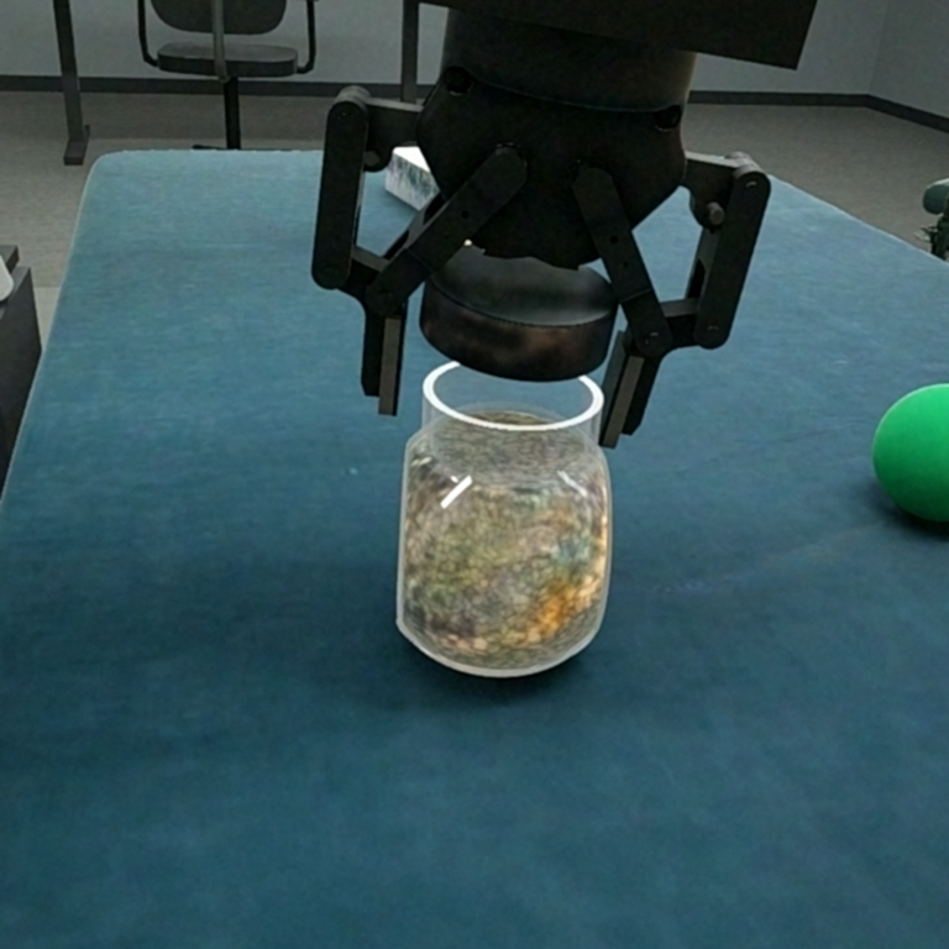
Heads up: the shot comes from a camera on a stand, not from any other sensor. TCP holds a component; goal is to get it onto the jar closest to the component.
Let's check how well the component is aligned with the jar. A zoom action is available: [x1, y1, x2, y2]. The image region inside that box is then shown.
[350, 240, 650, 540]
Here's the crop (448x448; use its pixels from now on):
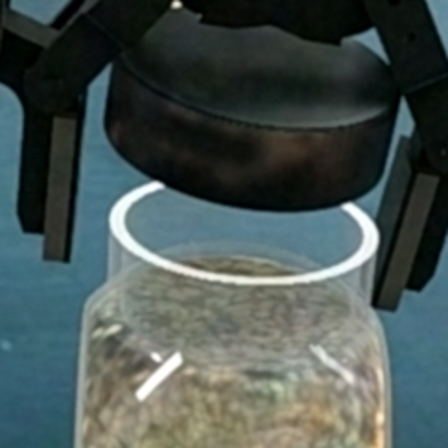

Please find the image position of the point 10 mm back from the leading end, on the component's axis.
(252,101)

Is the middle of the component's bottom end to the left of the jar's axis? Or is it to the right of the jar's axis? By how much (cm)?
0.14 cm left

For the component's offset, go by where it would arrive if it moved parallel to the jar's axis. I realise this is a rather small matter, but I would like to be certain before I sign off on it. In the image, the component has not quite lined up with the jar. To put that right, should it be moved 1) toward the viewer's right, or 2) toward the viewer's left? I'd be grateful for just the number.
1

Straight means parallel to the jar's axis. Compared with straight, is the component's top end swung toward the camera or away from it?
The top end is swung toward the camera.

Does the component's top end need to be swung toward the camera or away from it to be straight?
The top end needs to be swung away from the camera.

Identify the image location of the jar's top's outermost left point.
(109,214)

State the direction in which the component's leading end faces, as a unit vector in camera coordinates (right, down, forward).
[-0.15, 0.81, 0.56]

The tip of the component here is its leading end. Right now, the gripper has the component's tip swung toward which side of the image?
Left

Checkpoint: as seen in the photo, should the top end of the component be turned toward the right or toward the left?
left

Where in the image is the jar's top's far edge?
(247,175)

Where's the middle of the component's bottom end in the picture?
(244,141)

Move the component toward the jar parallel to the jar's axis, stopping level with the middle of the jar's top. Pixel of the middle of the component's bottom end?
(239,201)

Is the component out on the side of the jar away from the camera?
Yes

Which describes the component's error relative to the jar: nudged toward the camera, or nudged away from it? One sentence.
It's nudged away from the camera.

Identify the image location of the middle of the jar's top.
(243,225)
